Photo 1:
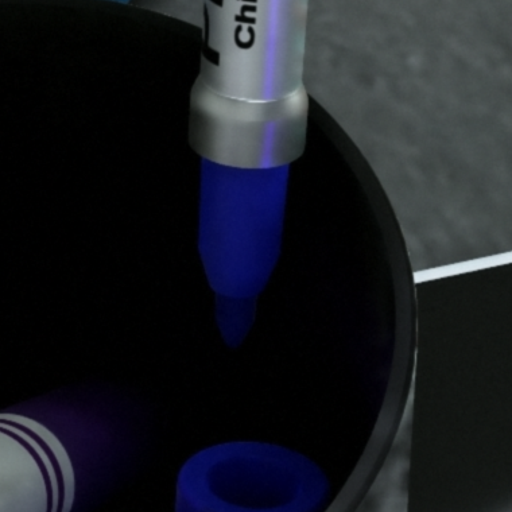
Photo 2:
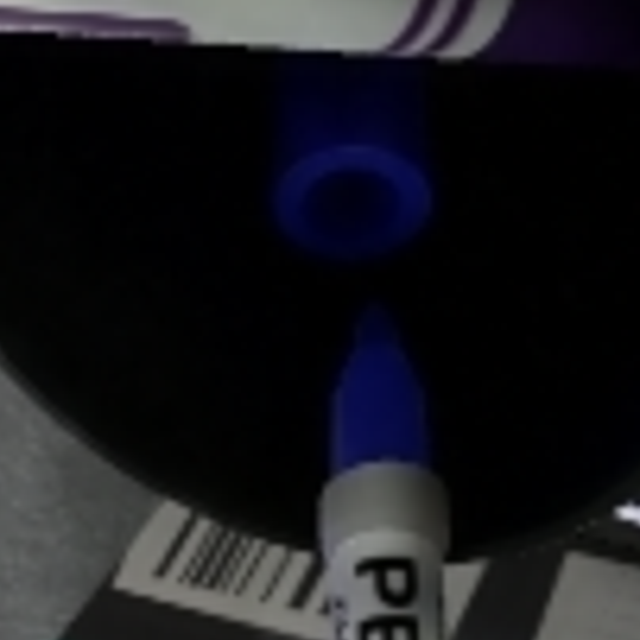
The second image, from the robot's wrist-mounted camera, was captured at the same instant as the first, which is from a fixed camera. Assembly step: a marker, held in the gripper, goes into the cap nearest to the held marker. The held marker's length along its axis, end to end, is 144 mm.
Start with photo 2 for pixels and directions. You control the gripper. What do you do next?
Shift the marker 2.0 mm left and 2.9 mm farther from the camera. Then push it straight in.
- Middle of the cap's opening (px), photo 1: (254, 481)
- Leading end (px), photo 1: (232, 344)
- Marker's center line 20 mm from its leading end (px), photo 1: (245, 169)
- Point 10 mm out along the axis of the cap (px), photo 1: (261, 400)
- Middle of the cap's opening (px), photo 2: (351, 205)
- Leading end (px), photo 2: (374, 306)
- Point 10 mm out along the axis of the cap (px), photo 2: (352, 282)
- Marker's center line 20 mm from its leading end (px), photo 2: (382, 474)
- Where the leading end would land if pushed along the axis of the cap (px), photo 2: (371, 183)
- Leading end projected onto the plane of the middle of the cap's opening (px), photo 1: (222, 473)
